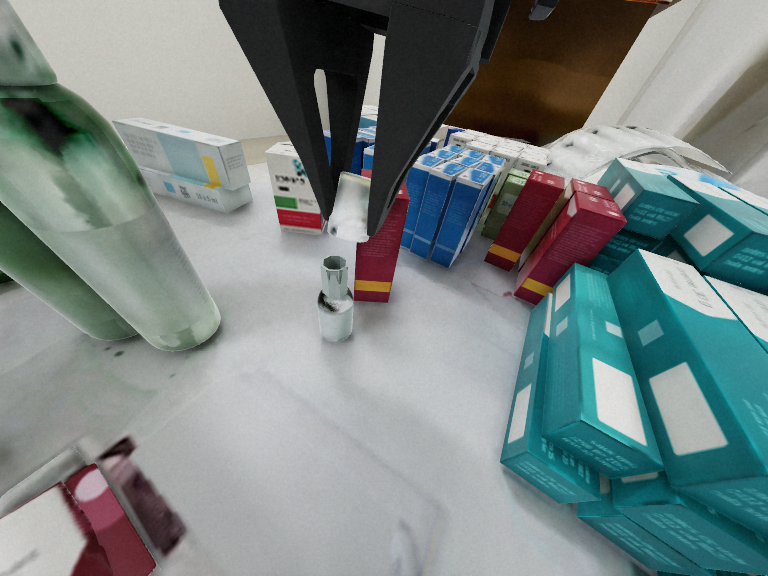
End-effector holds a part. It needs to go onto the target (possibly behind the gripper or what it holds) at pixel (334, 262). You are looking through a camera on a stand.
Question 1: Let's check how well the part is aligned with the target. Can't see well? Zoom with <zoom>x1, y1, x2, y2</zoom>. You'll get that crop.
<zoom>260, 170, 410, 320</zoom>
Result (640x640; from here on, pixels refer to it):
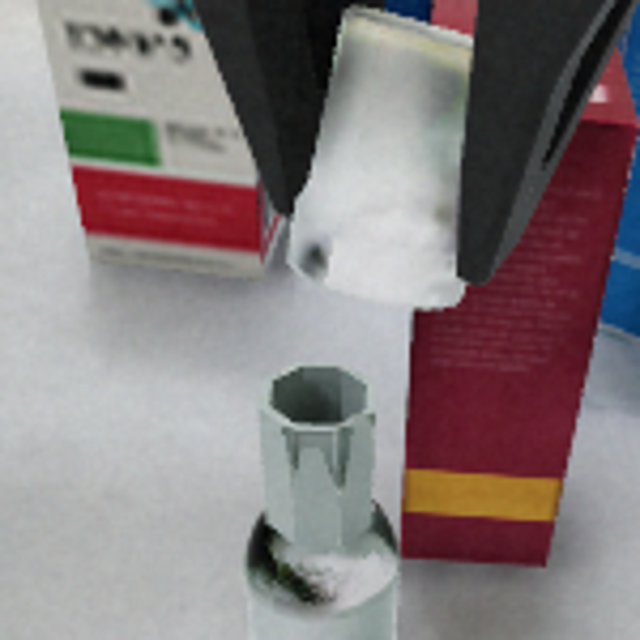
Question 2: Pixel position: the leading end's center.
(376, 279)
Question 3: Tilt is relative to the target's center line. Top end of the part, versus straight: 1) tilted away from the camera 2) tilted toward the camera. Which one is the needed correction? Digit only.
2
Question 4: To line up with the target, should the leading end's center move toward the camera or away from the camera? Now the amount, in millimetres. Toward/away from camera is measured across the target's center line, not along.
4.4 mm away
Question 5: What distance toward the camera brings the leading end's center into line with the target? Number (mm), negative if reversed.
-4.4
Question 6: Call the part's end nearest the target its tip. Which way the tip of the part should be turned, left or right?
It should be turned to the right.
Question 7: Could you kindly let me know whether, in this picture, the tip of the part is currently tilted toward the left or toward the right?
The tip is tilted toward the left.
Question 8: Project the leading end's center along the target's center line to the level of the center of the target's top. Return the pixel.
(373, 415)
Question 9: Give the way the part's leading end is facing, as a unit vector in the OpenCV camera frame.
[-0.27, 0.85, 0.46]
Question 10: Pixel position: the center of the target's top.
(319, 395)
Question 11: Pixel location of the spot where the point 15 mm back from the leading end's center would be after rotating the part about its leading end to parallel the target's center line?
(379, 167)
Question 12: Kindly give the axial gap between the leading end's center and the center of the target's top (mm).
22.3
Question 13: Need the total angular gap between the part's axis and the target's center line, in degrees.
17
